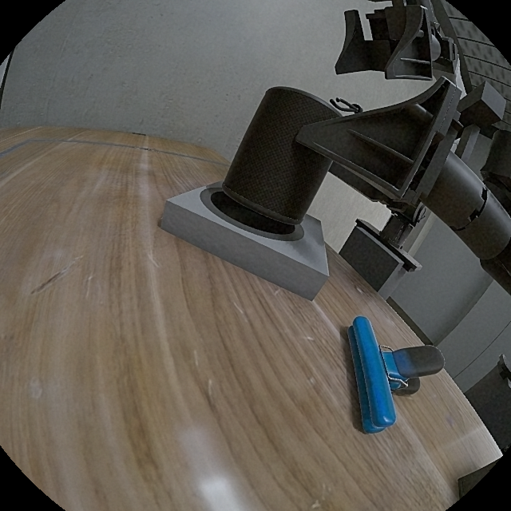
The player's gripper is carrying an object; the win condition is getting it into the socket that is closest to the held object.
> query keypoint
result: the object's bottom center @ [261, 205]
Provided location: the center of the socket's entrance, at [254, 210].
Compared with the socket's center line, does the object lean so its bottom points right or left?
Left
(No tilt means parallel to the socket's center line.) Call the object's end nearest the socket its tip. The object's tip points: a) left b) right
a
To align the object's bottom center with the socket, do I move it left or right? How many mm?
Left, 4.2 mm
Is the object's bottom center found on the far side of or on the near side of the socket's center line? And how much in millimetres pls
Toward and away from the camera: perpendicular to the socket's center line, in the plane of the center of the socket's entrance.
Unclear from this view: somewhere between 4.0 mm to the near side and 8.0 mm to the far side. A closer look or another angle would help.
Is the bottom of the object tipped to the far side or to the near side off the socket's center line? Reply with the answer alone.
Near side
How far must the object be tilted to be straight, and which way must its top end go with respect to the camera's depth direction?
6 degrees, top end toward the camera
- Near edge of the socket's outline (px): [246, 225]
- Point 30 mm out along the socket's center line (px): [266, 179]
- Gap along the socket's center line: 4.8 mm
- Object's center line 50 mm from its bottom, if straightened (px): [282, 155]
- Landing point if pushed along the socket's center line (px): [259, 209]
